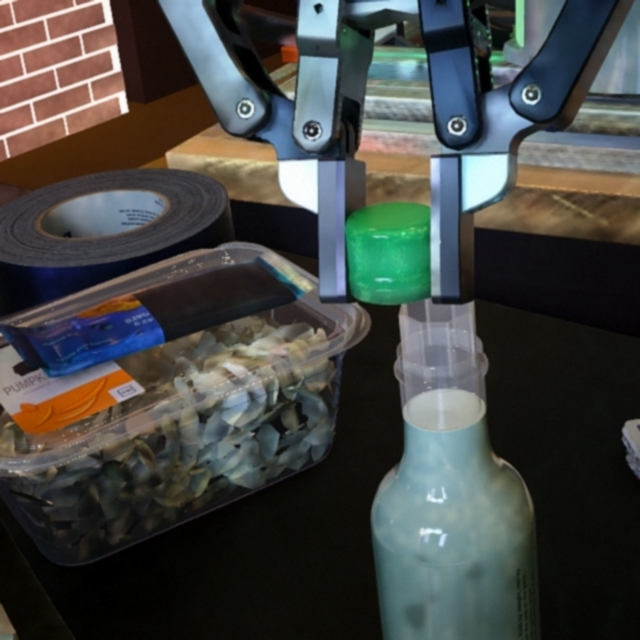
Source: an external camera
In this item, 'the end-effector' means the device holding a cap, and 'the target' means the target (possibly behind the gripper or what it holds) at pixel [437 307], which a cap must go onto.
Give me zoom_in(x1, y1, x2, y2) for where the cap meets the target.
zoom_in(270, 160, 510, 400)
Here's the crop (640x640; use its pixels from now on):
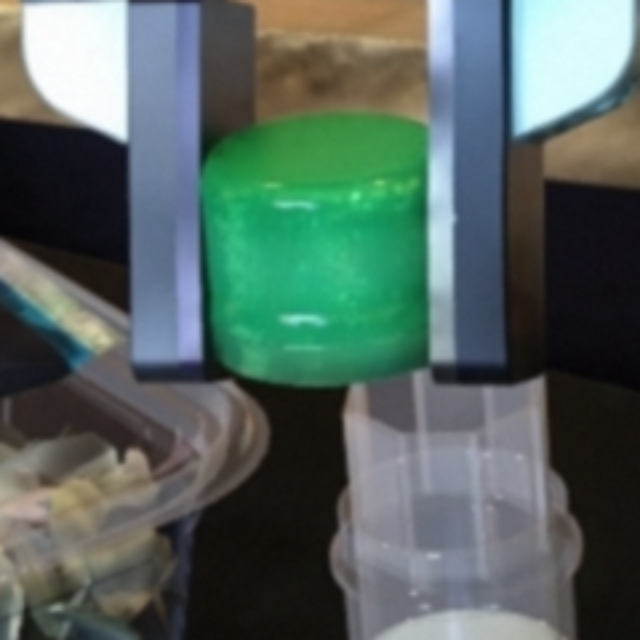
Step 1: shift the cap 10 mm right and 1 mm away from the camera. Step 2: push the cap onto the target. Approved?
No. Swing the cap's top 4 degrees toward the camera, pivoting on its lower end. Then make that move, and slide it straight on.
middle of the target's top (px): (445, 393)
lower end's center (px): (338, 338)
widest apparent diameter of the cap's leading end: 256 px
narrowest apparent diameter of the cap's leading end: 94 px
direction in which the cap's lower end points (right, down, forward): [0.09, 0.92, 0.39]
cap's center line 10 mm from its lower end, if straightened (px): (329, 246)
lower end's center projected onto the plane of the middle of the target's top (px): (345, 408)
